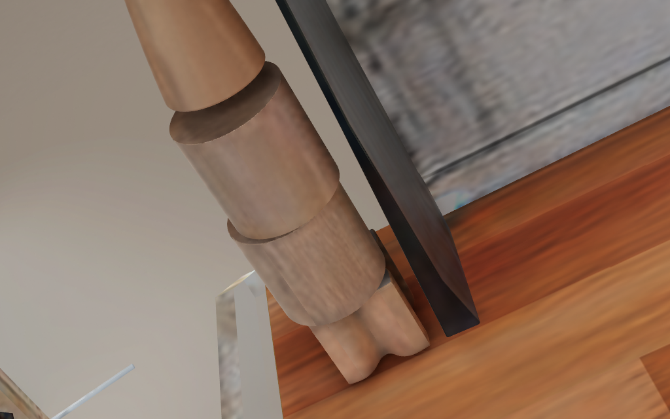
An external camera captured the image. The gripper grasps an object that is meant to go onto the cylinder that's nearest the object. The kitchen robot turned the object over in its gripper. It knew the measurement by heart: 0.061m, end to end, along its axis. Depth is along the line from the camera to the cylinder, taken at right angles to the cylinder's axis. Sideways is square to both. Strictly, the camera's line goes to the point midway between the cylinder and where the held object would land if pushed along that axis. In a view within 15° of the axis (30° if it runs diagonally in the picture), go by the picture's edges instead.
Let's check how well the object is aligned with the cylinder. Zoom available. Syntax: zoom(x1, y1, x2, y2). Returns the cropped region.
zoom(120, 0, 320, 200)
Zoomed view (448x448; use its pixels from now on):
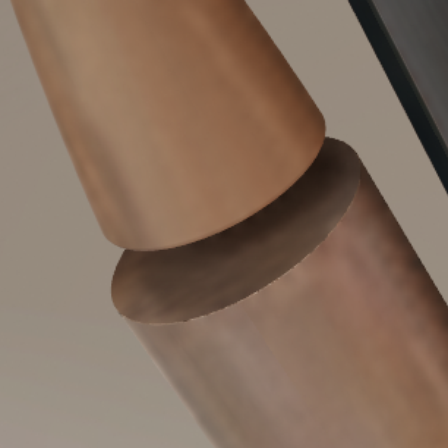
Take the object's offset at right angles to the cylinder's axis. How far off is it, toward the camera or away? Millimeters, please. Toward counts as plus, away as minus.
+2.3 mm
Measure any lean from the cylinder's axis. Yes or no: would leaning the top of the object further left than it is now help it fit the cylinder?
yes
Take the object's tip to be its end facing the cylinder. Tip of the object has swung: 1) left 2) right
1
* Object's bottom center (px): [214, 176]
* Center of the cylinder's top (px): [234, 226]
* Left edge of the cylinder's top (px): [112, 305]
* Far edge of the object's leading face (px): [186, 134]
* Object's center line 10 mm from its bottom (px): [167, 91]
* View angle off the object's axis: 66°
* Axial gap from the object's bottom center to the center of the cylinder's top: 6.8 mm
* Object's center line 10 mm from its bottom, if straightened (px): [161, 94]
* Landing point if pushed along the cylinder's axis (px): [248, 229]
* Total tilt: 4°
